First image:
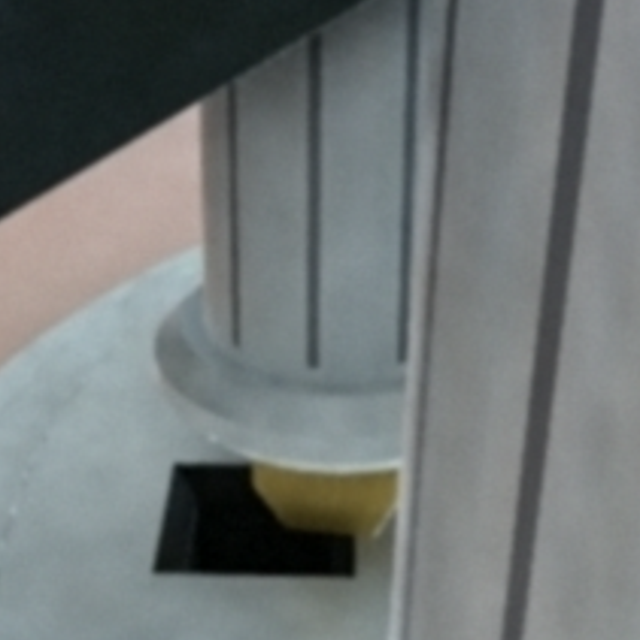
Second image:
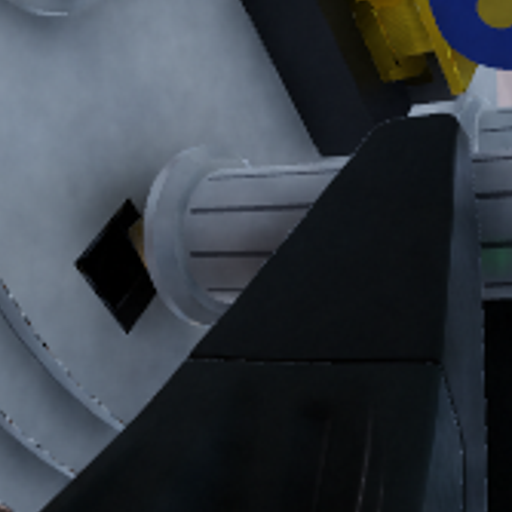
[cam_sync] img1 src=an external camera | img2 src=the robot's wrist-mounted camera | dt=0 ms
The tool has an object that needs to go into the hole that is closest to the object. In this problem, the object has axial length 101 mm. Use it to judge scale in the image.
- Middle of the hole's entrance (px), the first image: (259, 516)
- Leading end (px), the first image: (337, 509)
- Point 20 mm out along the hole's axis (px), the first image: (253, 286)
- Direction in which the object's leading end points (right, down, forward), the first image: [0.01, 0.79, 0.61]
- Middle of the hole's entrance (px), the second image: (127, 265)
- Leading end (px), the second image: (148, 237)
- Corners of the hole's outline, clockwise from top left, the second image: (129, 201), (173, 267), (127, 330), (77, 264)
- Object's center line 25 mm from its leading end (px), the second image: (272, 234)
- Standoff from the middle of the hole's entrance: 0.5 mm
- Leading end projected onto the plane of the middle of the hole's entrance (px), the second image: (146, 237)
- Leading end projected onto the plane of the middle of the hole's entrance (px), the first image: (337, 514)

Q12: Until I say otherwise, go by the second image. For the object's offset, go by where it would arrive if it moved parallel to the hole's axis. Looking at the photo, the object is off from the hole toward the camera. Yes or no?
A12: No

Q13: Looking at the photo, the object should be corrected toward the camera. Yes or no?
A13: Yes

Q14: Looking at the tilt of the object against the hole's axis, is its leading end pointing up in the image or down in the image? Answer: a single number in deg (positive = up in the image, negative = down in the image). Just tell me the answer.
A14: -0.3

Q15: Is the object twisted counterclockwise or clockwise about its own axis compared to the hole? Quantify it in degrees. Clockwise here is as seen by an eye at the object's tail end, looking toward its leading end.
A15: Clockwise, 8.5°

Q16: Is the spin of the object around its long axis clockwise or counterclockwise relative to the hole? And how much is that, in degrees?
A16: Clockwise, 8.5°

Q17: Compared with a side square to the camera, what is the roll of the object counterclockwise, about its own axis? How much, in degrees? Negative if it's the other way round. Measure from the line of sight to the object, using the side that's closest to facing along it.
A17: 33.5

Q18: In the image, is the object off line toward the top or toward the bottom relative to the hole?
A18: Toward the top

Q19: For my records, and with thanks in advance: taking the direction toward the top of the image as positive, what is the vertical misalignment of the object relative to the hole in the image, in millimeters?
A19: +4.6 mm

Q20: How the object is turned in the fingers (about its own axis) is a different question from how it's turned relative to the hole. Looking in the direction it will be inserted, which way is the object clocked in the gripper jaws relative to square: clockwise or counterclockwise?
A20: Clockwise

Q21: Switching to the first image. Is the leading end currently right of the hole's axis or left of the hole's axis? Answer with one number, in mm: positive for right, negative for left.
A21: 6.1
